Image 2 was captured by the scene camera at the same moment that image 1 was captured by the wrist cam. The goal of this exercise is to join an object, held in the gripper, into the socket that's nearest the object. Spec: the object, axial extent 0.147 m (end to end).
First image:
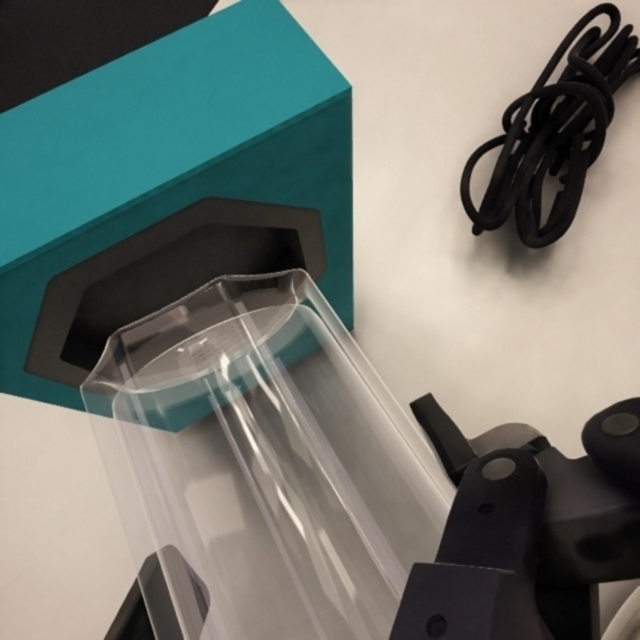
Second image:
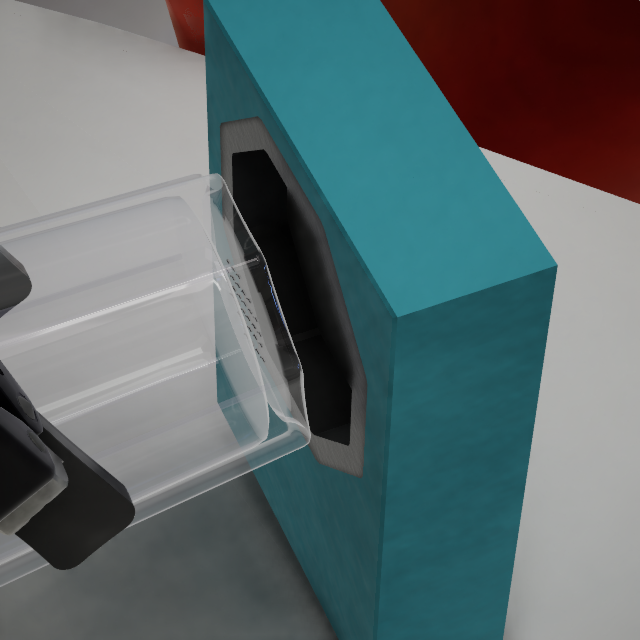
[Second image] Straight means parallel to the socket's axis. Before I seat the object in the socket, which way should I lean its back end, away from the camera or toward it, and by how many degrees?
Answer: Toward the camera, by 5 degrees.

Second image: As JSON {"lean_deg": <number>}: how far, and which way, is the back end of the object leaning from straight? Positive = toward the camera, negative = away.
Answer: {"lean_deg": -5}

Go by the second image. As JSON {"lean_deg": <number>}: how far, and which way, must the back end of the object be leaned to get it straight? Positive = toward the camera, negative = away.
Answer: {"lean_deg": 5}

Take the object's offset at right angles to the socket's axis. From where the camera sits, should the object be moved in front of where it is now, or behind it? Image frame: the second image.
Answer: in front

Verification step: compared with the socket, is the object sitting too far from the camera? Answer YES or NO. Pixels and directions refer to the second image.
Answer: YES

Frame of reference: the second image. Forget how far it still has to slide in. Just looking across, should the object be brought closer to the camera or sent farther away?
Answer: closer

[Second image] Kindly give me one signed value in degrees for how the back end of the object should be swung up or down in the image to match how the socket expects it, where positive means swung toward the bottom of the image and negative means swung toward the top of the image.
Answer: -2°

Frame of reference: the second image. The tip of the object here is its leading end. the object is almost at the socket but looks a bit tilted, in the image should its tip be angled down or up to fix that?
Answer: its tip should be angled down.
